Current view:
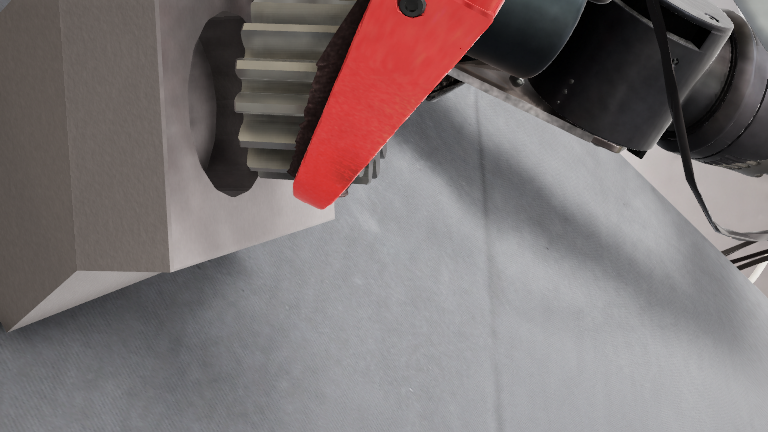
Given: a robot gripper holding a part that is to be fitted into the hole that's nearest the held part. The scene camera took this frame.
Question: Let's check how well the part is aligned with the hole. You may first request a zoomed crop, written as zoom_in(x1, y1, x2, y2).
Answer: zoom_in(30, 0, 360, 330)
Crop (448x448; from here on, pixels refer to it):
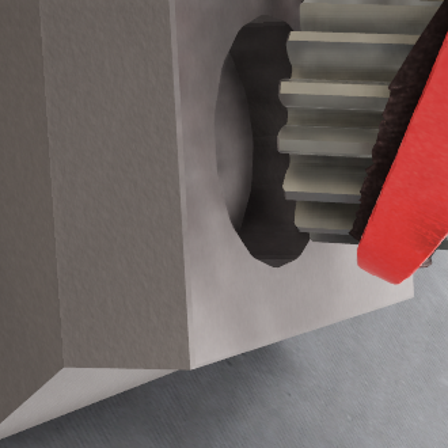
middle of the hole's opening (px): (275, 142)
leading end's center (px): (319, 115)
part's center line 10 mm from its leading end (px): (376, 118)
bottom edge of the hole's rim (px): (282, 267)
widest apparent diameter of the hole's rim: 252 px
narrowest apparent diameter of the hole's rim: 112 px
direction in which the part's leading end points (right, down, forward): [-0.98, -0.06, 0.21]
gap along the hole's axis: 9.7 mm
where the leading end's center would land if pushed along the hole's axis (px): (267, 117)
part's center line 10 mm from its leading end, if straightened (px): (374, 113)
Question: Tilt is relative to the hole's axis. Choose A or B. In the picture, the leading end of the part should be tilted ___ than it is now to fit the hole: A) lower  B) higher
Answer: A
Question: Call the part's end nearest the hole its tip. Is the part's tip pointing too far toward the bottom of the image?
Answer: No
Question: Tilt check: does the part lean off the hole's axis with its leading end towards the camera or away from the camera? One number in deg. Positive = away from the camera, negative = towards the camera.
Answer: -7
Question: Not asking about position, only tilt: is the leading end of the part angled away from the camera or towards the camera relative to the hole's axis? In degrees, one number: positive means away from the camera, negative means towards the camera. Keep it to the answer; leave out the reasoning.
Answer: -7
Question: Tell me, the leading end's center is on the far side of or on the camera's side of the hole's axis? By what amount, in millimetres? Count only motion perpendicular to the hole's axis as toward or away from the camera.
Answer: 2.8 mm to the camera's side
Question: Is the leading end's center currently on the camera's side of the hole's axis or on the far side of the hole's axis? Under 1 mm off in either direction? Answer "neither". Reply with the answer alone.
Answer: camera's side
